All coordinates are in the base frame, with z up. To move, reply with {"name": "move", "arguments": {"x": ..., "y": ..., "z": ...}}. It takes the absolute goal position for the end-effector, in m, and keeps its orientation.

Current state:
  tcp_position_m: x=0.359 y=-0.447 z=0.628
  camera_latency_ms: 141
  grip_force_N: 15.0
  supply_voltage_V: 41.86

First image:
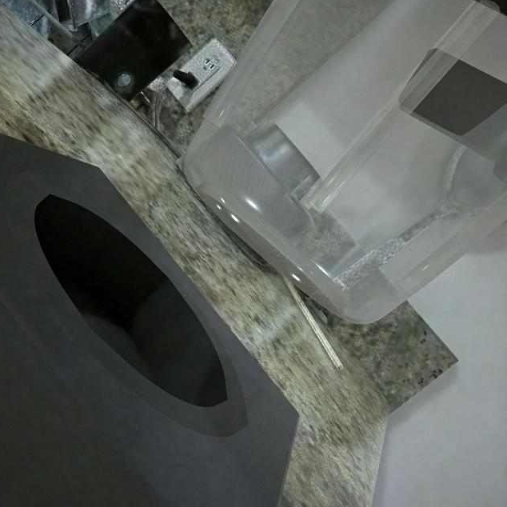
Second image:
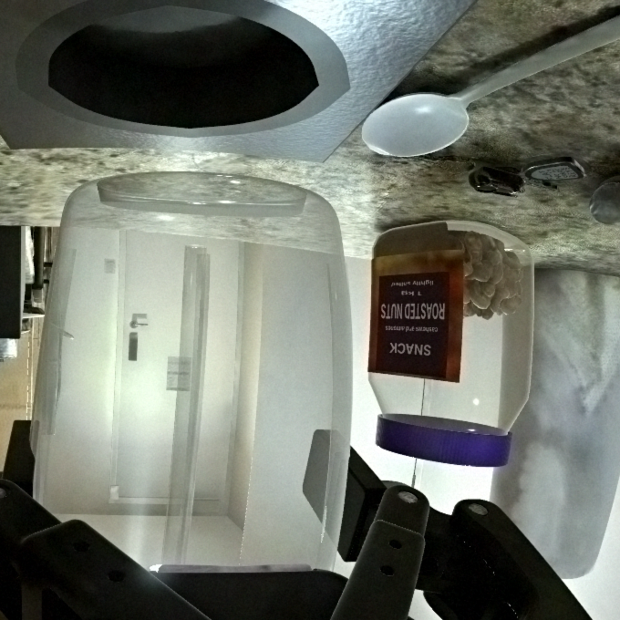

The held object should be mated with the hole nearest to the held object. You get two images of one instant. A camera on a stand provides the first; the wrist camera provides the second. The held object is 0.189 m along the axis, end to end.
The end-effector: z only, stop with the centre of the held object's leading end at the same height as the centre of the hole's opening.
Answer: {"name": "move", "arguments": {"x": 0.359, "y": -0.447, "z": 0.590}}
